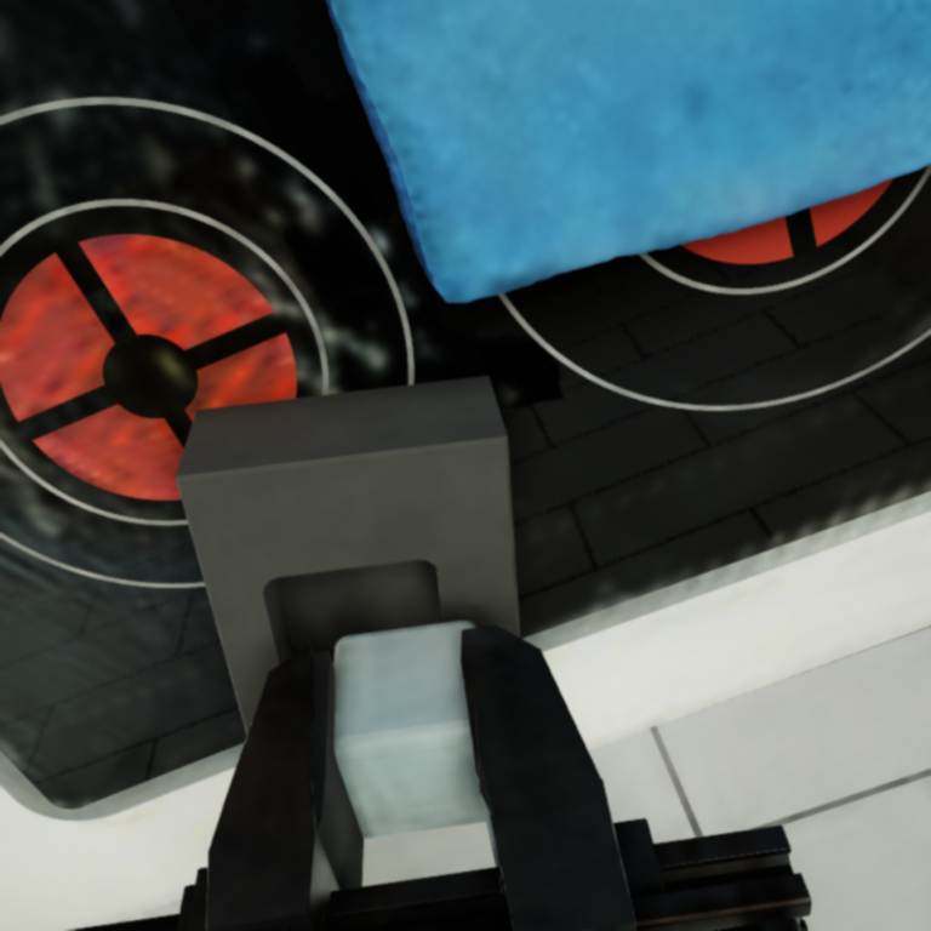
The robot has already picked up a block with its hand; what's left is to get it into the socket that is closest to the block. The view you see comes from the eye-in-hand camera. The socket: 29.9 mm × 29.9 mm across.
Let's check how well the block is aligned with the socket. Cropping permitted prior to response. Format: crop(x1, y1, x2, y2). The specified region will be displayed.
crop(90, 420, 540, 870)
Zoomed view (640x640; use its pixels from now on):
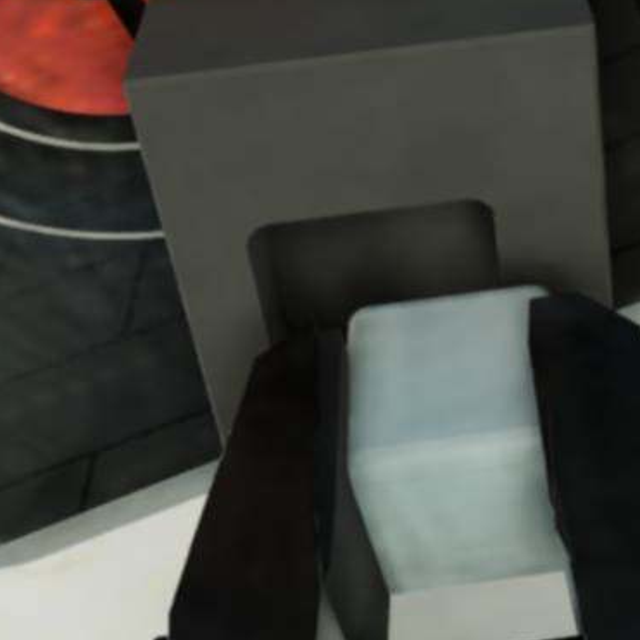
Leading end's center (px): [462, 357]
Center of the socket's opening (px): [385, 307]
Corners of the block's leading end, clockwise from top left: [347, 301], [548, 274], [567, 408], [382, 432]
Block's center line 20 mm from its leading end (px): [467, 491]
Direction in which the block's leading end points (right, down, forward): [-0.08, -0.57, 0.82]
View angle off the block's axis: 48°
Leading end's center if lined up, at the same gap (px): [385, 331]
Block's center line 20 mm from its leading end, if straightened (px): [472, 480]
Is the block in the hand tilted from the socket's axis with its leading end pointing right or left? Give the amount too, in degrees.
Right, 2°
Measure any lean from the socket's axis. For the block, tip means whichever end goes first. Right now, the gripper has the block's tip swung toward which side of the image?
Right
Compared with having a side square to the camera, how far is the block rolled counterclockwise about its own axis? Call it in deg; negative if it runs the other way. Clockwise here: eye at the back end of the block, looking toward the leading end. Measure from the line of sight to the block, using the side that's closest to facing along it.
6
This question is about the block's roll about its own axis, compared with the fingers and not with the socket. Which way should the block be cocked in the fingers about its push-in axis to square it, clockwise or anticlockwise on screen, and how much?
anticlockwise, 2°
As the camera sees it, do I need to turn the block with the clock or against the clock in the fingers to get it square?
against
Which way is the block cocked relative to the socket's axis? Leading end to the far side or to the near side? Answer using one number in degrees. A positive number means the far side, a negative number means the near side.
-5
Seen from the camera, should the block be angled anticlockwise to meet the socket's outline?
No
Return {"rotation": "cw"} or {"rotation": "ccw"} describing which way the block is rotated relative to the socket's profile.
{"rotation": "ccw"}
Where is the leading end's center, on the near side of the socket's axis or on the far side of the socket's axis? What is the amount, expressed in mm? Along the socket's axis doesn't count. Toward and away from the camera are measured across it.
Far side, 4.9 mm
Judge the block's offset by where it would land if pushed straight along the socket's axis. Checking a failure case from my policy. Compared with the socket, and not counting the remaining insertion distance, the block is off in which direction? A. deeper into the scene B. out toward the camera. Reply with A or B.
A
